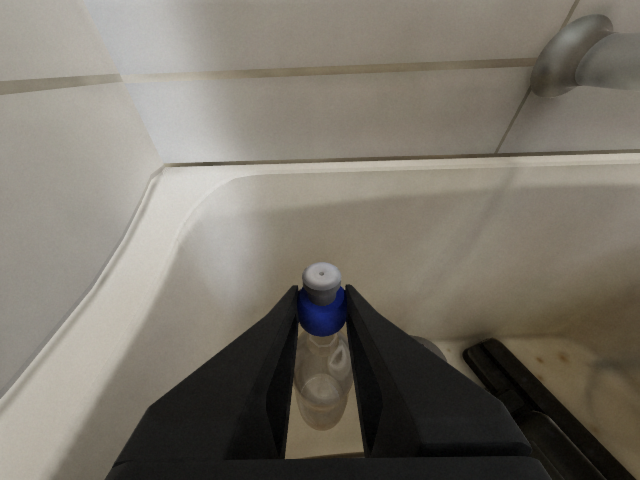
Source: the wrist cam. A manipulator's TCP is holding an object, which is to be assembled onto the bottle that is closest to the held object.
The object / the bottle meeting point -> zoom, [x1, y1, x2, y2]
[260, 270, 450, 460]
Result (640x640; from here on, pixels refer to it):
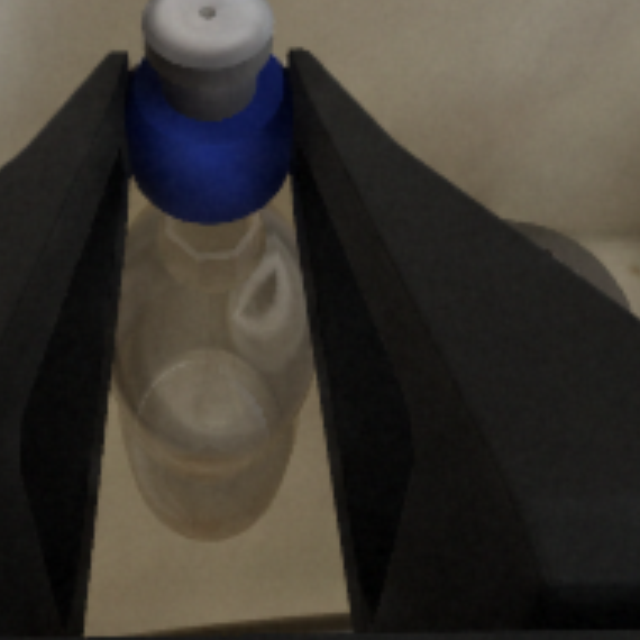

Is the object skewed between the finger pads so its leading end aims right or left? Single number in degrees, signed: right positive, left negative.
0

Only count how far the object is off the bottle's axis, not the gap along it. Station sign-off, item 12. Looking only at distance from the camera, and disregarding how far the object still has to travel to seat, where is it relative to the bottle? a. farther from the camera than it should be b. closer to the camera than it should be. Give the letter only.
b

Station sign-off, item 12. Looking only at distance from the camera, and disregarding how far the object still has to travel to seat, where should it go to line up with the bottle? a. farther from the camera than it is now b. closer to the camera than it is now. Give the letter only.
a

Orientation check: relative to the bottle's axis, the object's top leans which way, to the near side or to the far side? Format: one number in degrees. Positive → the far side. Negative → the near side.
6

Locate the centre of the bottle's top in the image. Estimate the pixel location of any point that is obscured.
(211, 210)

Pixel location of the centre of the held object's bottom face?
(209, 147)

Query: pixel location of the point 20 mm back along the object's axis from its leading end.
(208, 62)

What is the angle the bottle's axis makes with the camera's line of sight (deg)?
25

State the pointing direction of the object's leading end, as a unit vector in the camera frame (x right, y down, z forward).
[0.02, 0.82, 0.57]

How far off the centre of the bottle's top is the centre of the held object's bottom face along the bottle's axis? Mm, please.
42.3 mm

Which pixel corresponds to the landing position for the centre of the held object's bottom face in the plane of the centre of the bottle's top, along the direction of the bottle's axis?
(208, 257)

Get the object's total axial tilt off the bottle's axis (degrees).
6
